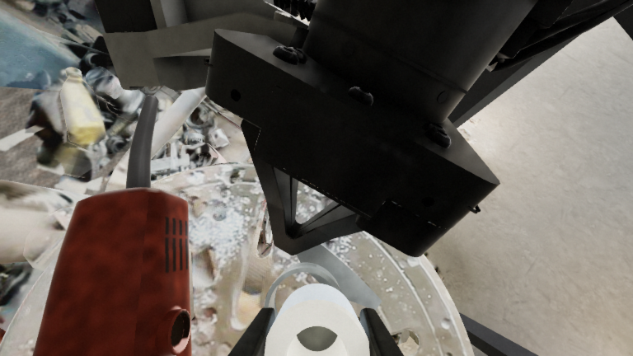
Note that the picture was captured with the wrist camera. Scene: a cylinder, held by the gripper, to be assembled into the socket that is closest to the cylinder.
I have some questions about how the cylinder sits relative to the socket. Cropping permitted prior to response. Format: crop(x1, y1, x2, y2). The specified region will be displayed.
crop(200, 156, 400, 356)
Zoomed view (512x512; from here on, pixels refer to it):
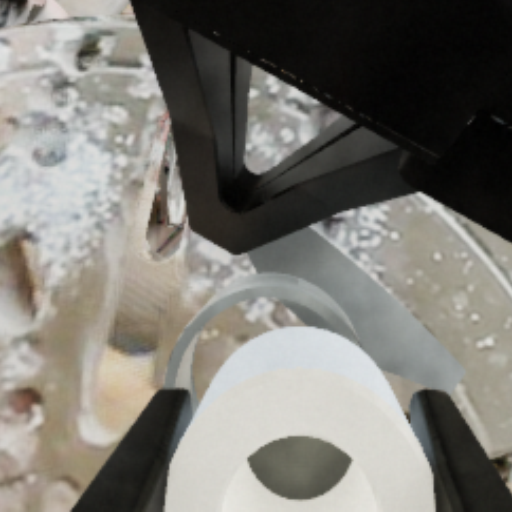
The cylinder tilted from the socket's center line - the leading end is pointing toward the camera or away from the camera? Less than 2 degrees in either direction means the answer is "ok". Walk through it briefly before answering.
Leading end at (299, 433)
20 mm back along its center line: (299, 483)
If it were straight, that would be at (300, 486)
The difference has a component of 2.6 px toward the camera
At about 8.14 px/mm, that's 2.6 / 8.14 = 0.3 mm
Its tail end leans asin(0.3 / 20) = 1° that way, so its leading end points away from the camera
Answer: ok
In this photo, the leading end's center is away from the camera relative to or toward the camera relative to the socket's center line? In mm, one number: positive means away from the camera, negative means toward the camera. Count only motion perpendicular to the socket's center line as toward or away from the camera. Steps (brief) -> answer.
Leading end at (299, 433), socket at (267, 396)
Gap along the axis ≈ 9.4 mm
Pushed straight in, it lands at (299, 414)
Its miss has a component of 15.6 px away from the camera
Scale that way ≈ 5.9 px/mm
Offset = 15.6 / 5.9 = 2.6 mm
Answer: 2.6
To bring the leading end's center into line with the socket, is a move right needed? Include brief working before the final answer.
Leading end at (299, 433), socket at (267, 396)
Gap along the axis ≈ 9.4 mm
Pushed straight in, it lands at (299, 414)
Its miss has a component of 33.3 px right
Scale that way ≈ 5.35 px/mm
Offset = 33.3 / 5.35 = 6.2 mm
Answer: No
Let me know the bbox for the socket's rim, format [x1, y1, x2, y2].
[173, 297, 359, 502]
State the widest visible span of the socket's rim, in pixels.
205 px
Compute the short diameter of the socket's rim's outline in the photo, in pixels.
186 px
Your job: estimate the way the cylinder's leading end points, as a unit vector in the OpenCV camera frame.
[0.00, 0.25, 0.97]
